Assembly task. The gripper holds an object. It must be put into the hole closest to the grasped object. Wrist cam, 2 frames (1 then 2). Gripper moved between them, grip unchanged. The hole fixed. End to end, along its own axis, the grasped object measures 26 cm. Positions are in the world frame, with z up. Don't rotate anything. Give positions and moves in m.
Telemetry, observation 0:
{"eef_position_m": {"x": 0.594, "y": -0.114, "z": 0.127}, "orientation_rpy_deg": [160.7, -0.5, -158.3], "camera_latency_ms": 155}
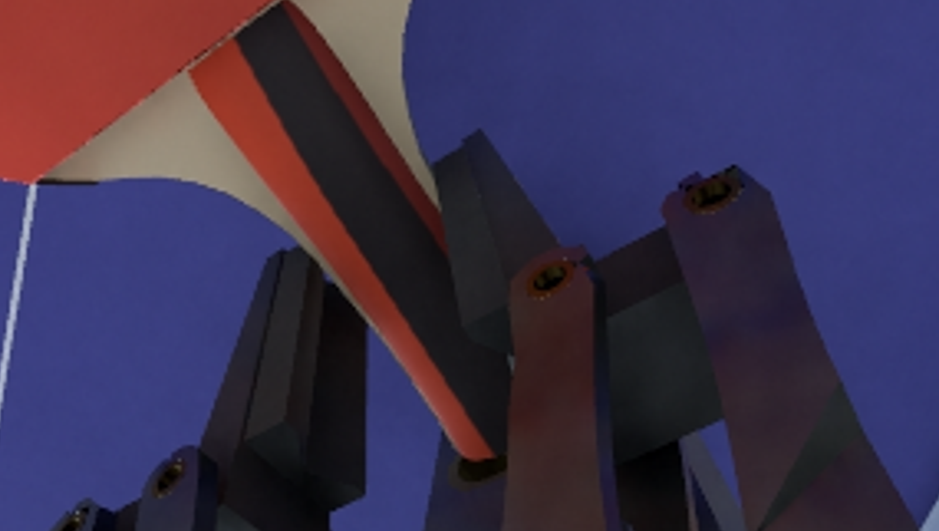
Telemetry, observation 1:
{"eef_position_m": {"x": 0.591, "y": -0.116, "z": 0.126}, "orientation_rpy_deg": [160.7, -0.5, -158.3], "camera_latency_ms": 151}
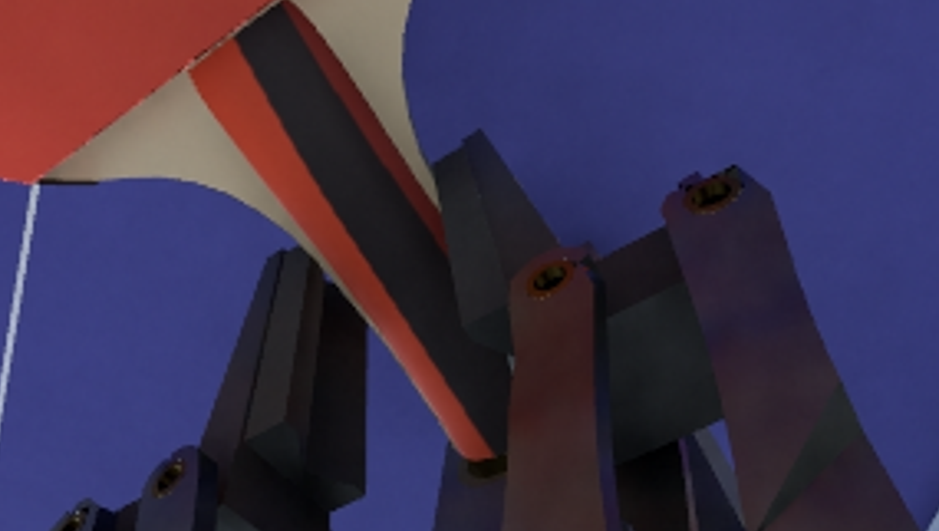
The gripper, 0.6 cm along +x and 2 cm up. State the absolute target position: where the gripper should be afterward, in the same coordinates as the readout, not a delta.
{"x": 0.597, "y": -0.116, "z": 0.146}

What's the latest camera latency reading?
151 ms
